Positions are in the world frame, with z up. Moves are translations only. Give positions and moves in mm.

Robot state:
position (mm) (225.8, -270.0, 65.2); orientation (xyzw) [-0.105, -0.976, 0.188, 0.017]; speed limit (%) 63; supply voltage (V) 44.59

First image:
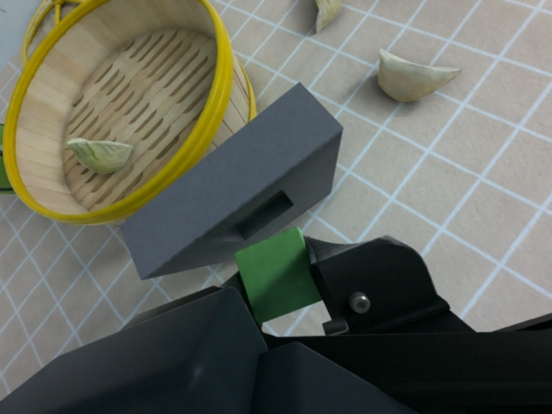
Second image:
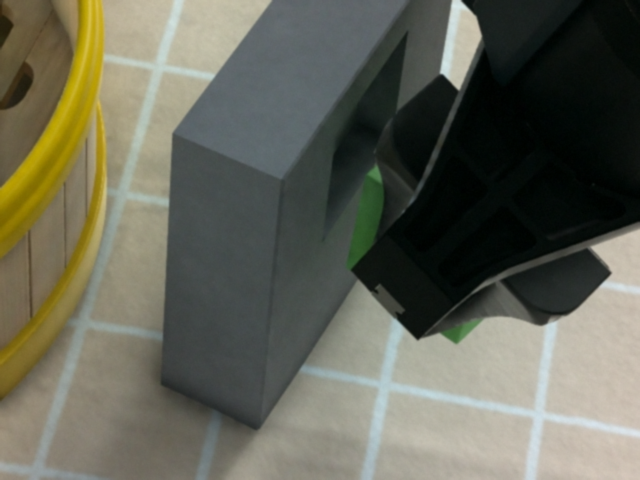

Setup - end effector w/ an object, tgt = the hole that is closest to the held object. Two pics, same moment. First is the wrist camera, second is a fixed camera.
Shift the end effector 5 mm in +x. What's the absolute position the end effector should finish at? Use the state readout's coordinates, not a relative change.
(230.8, -270.0, 65.2)
